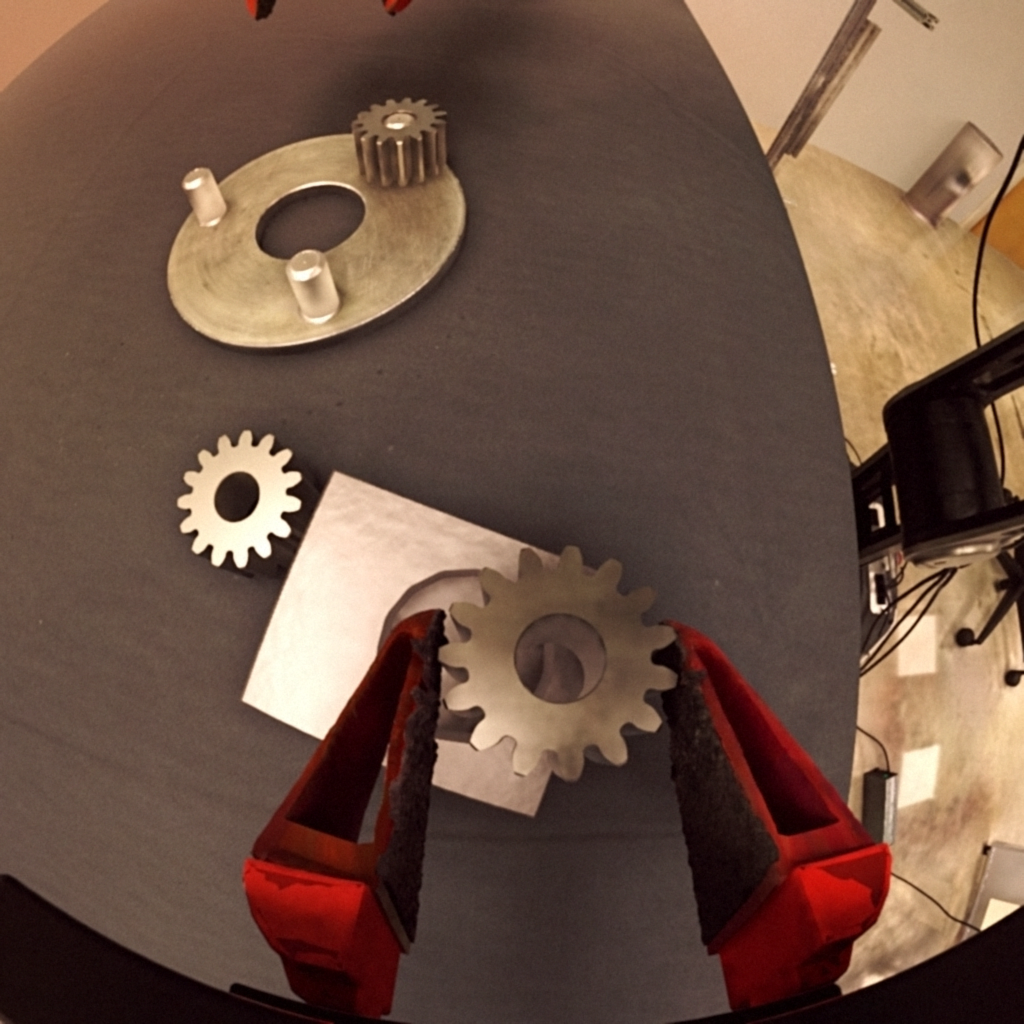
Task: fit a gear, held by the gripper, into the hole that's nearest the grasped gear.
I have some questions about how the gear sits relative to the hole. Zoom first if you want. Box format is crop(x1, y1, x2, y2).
crop(180, 460, 720, 1000)
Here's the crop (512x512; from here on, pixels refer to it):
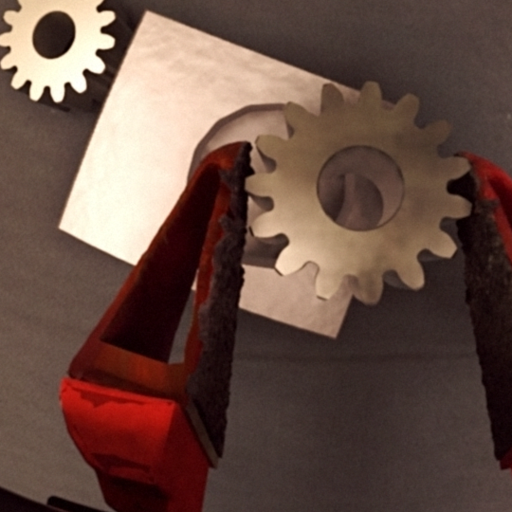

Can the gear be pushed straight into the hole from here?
No. Tilt the gear's back end 5° to the right and 11° toward the bottom of the picture, pivoting on its leading end. Move the gear 18 mm to the left and 4 mm toward the top of the picture. Then push it straight in.

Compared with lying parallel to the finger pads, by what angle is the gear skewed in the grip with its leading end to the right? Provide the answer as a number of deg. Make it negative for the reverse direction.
0

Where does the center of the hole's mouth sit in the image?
[270, 186]

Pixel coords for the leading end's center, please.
[350, 205]

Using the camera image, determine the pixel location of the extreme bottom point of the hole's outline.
[270, 269]

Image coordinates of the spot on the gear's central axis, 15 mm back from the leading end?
[356, 196]

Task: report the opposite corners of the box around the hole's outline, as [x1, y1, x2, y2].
[187, 103, 354, 268]

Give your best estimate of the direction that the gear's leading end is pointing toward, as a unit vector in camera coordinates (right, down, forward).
[-0.01, 0.44, 0.90]

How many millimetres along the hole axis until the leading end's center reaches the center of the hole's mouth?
Can't tell exactly from nearly end-on: about 7 to 20 mm. A look from the side would help.

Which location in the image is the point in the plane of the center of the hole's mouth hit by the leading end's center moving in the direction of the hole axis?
[341, 202]

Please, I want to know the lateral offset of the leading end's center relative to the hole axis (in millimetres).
19
